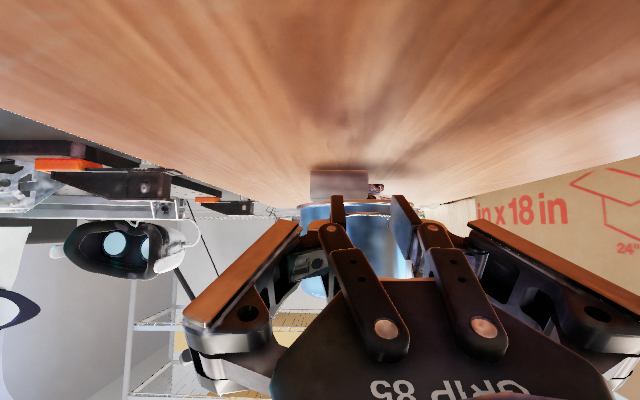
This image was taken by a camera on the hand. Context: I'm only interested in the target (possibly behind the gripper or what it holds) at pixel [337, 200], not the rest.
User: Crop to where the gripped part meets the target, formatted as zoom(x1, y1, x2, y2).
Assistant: zoom(270, 130, 430, 290)
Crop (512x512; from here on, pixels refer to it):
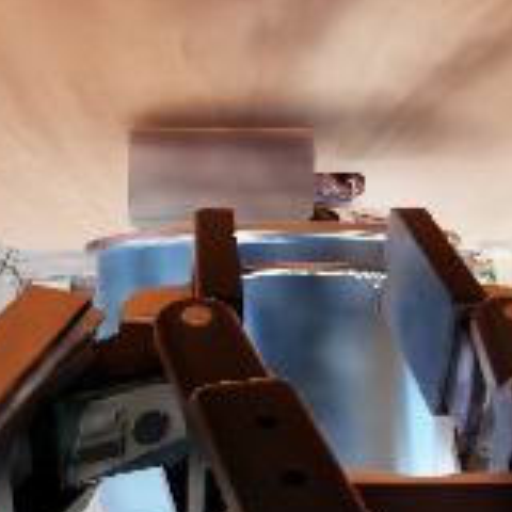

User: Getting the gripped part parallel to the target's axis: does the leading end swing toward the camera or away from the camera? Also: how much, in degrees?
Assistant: 0°
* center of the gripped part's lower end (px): [267, 243]
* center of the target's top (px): [216, 225]
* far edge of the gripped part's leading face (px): [263, 257]
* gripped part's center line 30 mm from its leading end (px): [270, 357]
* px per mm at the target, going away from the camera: 0.4
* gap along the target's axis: 5.2 mm
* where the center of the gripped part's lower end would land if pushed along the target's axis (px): [267, 223]
